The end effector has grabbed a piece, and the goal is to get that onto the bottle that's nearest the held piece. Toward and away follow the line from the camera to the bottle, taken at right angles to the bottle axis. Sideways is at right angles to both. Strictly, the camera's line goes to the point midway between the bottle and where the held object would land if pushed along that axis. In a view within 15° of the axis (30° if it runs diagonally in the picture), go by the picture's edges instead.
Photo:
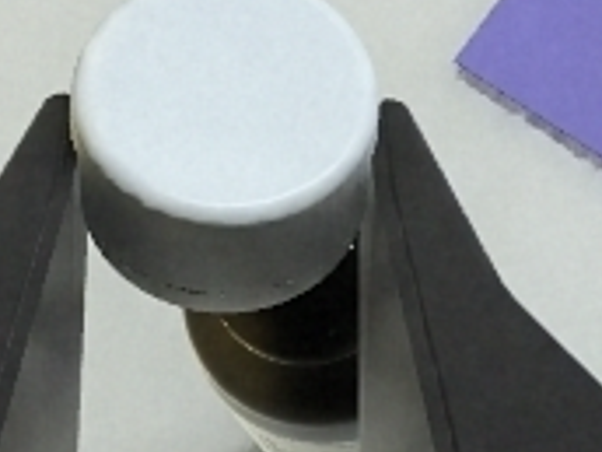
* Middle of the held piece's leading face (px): (222, 188)
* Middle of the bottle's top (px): (298, 250)
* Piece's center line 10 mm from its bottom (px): (224, 114)
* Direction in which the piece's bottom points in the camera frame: [0.02, 0.54, 0.84]
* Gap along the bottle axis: 13.2 mm
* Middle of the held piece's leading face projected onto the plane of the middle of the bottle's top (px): (257, 244)
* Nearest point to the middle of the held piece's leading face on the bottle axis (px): (266, 194)
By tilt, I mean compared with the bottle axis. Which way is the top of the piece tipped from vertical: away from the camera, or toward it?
away
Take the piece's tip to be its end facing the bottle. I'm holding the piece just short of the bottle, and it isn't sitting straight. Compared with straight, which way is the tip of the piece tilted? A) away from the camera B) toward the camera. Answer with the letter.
B
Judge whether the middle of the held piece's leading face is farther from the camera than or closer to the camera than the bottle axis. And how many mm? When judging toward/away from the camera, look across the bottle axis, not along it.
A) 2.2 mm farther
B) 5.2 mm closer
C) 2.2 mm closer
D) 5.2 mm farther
A
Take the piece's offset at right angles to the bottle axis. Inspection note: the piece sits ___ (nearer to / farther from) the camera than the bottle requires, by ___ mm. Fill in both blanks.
Farther from, 2.2 mm
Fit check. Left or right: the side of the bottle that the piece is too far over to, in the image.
Left
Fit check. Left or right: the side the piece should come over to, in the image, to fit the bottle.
Right
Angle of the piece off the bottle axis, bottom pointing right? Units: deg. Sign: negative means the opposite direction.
-16
